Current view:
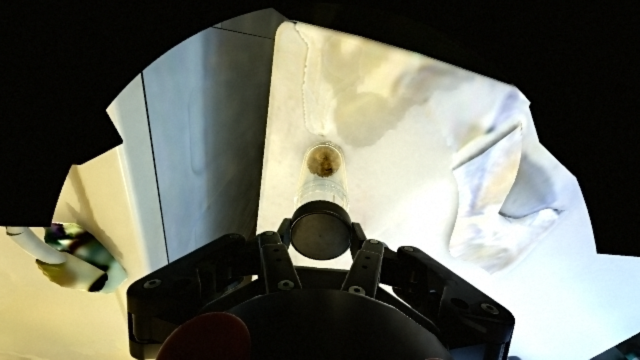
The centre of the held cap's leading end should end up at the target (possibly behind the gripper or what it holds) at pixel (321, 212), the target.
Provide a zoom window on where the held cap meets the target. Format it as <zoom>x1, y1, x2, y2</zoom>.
<zoom>260, 150, 360, 250</zoom>
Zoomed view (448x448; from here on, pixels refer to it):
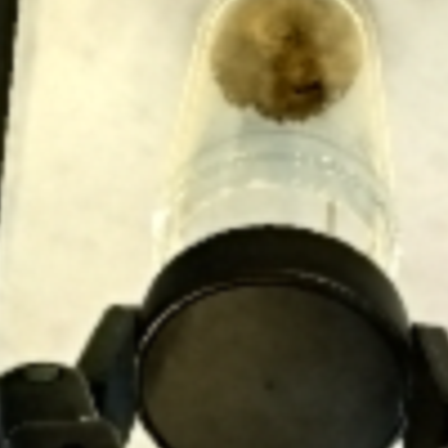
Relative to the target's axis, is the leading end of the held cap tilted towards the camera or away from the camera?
Away
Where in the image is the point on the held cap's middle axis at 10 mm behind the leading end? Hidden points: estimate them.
(271, 375)
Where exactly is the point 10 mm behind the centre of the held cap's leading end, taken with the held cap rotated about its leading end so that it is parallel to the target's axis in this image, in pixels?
(271, 377)
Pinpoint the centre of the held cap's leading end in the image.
(274, 339)
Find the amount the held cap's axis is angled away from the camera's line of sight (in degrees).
38
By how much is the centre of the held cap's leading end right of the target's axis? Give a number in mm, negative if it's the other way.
0.9
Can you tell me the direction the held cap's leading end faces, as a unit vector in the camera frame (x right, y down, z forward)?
[0.04, -0.45, 0.89]
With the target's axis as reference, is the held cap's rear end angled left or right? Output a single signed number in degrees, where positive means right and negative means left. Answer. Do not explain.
0
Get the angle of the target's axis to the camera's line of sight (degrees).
38
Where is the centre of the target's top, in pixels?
(273, 281)
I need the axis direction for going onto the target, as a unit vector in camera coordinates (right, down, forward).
[0.06, -0.49, 0.87]
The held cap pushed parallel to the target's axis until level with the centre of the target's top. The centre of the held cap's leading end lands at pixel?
(274, 330)
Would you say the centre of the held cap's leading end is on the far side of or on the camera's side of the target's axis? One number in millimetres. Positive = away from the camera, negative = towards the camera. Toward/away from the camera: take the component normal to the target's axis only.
11.4
